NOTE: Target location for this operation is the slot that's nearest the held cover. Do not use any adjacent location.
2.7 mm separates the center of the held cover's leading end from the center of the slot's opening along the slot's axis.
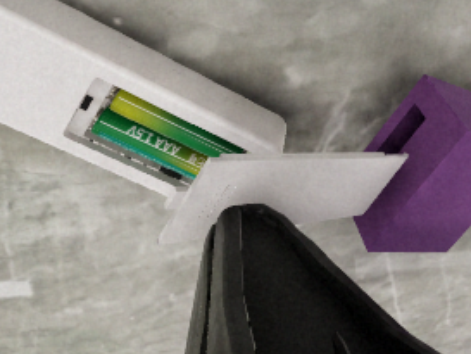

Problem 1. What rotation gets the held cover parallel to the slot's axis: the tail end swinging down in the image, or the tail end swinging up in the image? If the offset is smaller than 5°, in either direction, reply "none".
Up
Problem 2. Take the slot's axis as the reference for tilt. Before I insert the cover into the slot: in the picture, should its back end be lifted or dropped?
Lifted
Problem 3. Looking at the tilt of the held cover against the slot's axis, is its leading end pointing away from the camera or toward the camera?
Away
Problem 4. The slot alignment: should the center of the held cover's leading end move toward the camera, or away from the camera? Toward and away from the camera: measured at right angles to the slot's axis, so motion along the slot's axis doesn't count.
Away
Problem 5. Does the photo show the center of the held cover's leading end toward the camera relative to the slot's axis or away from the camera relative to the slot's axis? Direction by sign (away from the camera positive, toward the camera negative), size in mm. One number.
-2.4
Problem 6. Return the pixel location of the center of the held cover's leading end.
(386, 183)
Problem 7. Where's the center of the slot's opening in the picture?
(393, 144)
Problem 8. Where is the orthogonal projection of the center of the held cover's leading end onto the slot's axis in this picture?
(386, 143)
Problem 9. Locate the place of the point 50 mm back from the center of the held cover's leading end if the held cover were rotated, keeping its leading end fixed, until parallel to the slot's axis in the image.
(229, 162)
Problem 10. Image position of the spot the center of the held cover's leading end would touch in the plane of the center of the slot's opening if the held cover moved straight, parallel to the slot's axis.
(392, 184)
